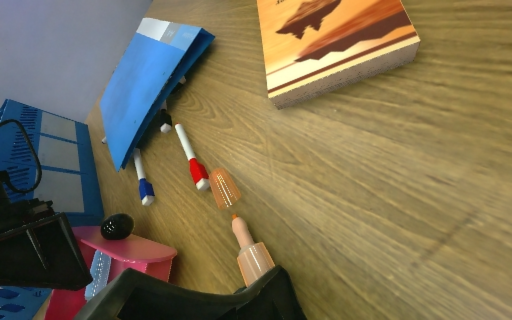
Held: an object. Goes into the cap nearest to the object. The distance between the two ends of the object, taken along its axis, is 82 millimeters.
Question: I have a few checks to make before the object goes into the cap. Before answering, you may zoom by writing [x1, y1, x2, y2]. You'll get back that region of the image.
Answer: [190, 180, 290, 280]
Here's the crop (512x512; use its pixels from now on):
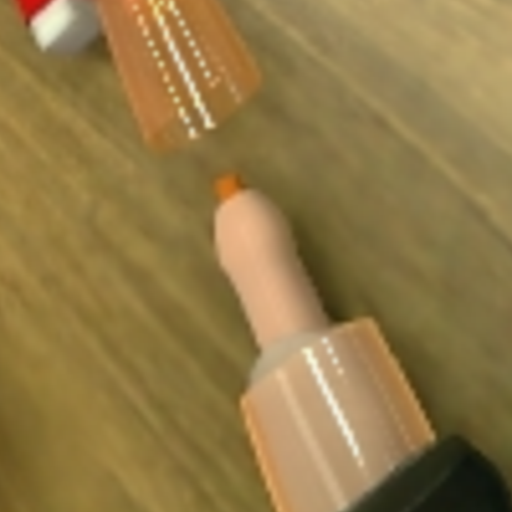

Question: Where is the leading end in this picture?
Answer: (224, 175)

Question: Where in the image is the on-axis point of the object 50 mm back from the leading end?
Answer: (354, 469)

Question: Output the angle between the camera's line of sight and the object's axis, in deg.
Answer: 69.0 degrees

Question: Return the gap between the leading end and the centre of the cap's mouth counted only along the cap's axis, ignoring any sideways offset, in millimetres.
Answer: 11.1 mm

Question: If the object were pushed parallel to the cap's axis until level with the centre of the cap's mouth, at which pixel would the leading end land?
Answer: (199, 122)

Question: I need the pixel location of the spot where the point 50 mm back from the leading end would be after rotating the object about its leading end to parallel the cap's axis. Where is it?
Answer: (362, 465)

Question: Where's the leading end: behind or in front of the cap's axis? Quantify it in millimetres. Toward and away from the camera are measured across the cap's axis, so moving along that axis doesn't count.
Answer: Unclear from this view: somewhere between 5.0 mm in front and 6.0 mm behind. I'd look again from closer, or from another side.

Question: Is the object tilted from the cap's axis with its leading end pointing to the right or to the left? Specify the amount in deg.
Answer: right, 1.6 degrees

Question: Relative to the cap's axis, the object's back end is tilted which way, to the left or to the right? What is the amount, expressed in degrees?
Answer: left, 1.6 degrees

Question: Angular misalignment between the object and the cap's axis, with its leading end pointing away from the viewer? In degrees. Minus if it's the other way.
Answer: 2.1

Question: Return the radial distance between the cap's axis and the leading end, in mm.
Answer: 3.1 mm
